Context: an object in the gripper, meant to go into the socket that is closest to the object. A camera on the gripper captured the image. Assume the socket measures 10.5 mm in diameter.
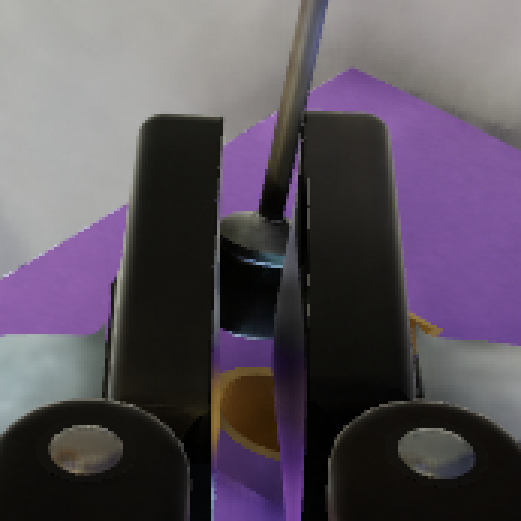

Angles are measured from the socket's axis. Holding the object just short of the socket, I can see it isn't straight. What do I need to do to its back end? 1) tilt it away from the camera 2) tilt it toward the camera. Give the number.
2

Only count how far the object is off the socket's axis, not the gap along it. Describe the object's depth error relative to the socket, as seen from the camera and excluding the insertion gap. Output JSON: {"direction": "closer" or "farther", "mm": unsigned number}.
{"direction": "closer", "mm": 4}

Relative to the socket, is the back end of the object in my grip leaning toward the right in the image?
No

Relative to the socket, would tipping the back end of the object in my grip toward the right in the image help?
Yes

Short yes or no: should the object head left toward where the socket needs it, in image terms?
No

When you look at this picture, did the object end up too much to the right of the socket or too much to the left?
left

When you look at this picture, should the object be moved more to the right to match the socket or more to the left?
right
